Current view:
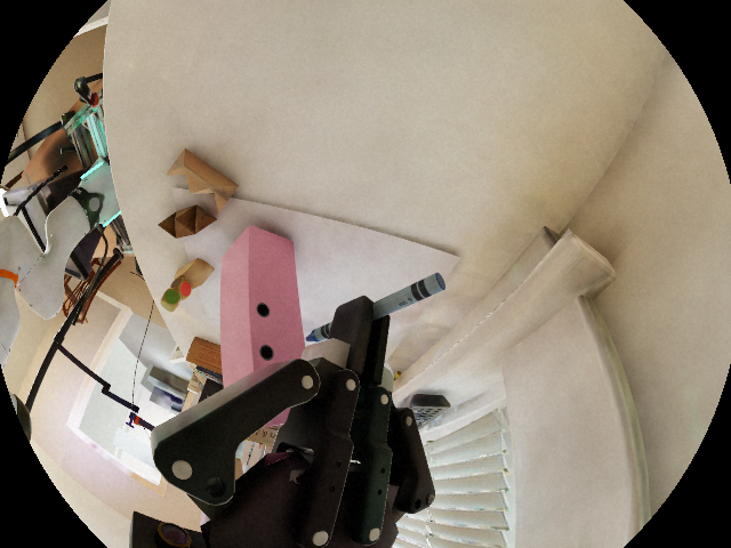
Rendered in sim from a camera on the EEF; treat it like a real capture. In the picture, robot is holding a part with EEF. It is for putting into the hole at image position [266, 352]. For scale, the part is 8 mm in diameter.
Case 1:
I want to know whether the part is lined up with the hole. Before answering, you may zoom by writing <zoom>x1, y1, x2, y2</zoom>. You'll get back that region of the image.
<zoom>220, 270, 340, 390</zoom>
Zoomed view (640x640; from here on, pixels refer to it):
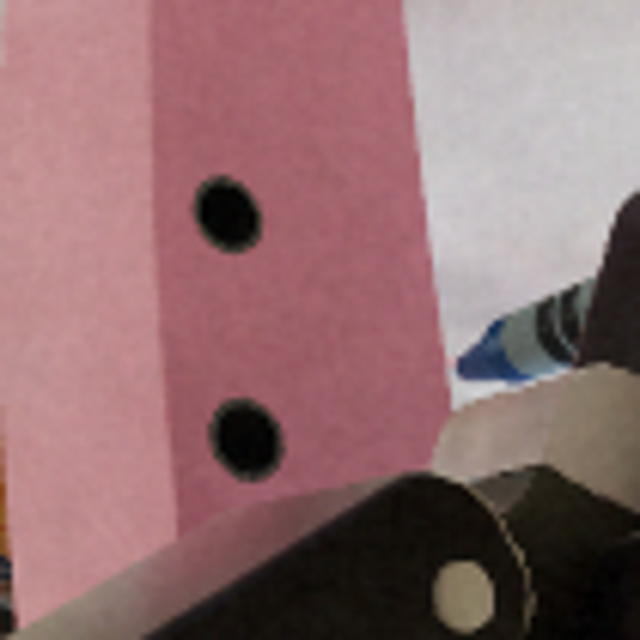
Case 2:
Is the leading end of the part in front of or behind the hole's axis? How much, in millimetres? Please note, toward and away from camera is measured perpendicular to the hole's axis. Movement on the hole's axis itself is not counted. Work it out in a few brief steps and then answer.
Leading end at x=461, y=371, hole at x=247, y=439
Gap along the axis ≈ 29.3 mm
Pushed straight in, it lands at x=324, y=426
Its miss has a component of 76.5 px away from the viewer
Scale that way ≈ 6.29 px/mm
Offset = 76.5 / 6.29 = 12.2 mm
Answer: 12.2 mm behind
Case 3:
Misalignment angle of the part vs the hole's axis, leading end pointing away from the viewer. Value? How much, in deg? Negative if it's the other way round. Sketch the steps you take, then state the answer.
Leading end at x=461, y=371
10 mm back along its center line: x=514, y=350
If it were straight, that would be at x=516, y=349
The difference has a component of 3.0 px toward the viewer
At about 6.38 px/mm, that's 3.0 / 6.38 = 0.5 mm
Its tail end leans asin(0.5 / 10) = 3° that way, so its leading end points away from the viewer
Answer: 3
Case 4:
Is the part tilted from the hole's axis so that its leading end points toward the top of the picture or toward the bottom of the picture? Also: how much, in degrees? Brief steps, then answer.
Leading end at x=461, y=371
10 mm back along its center line: x=514, y=350
If it were straight, that would be at x=516, y=349
The difference has a component of 0.1 px toward the bottom of the picture
At about 8.96 px/mm, that's 0.1 / 8.96 = 0.0 mm
Its tail end leans asin(0.0 / 10) = 0° that way
Answer: 0 degrees
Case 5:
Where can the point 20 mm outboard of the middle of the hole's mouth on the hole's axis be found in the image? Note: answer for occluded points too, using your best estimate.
x=333, y=404
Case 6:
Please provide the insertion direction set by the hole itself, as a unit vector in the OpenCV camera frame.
[-0.76, 0.42, 0.50]
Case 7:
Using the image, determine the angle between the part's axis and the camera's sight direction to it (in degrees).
39
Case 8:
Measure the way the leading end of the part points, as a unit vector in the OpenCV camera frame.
[-0.74, 0.41, 0.54]
